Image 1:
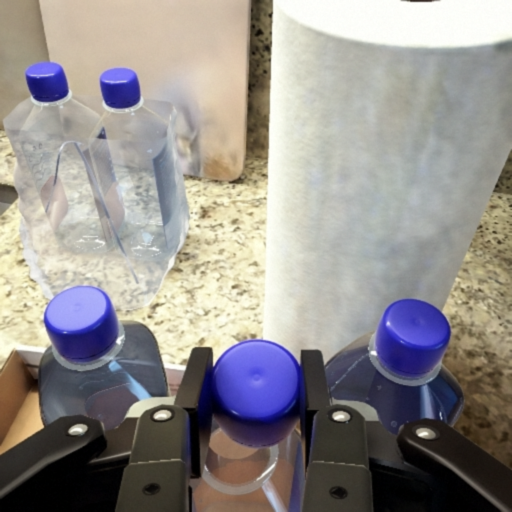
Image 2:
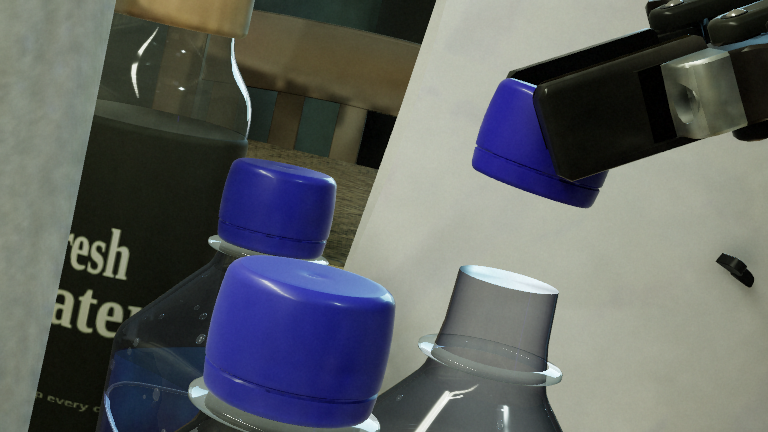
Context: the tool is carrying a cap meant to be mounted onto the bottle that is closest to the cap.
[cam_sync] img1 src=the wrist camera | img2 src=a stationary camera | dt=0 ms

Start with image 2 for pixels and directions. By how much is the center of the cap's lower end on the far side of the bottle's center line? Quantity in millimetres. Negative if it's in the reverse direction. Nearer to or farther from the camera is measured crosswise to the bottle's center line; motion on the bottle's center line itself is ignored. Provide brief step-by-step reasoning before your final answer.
Image 2: leading end at [530, 187], bottle at [509, 279]
Image 1: leading end at [257, 406], bottle at [235, 428]
Let g be the gap along the axis, d the offset away from image 2's camera, and s the offset to the right in image 2
s ≈ -0.2 mm
In image 2 it looks 21.4 mm out along the axis: 0.99 g + 0.16 d = 21.4
In image 1 it looks 7.7 mm across the axis (right is positive): 0.94 d - 0.34 s = 7.7
Solving: g = 20.3 mm, d = 8.1 mm
So: 8.1
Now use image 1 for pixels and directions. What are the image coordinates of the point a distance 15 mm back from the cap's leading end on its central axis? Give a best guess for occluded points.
[256, 387]
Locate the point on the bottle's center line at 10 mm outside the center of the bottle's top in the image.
[235, 415]
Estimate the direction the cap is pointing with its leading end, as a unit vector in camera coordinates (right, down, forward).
[0.02, 0.64, 0.77]
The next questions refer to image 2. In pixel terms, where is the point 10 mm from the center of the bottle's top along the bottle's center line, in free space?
[519, 236]
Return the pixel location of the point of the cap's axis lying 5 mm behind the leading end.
[537, 166]
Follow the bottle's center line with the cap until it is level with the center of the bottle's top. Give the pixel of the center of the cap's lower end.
[509, 273]
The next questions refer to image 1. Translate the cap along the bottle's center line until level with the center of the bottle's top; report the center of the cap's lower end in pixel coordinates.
[257, 434]
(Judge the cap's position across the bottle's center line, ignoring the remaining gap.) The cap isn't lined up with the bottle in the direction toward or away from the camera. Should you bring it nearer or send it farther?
Farther
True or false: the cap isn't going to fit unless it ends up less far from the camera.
False
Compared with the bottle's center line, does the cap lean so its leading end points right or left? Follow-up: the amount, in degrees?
2° right
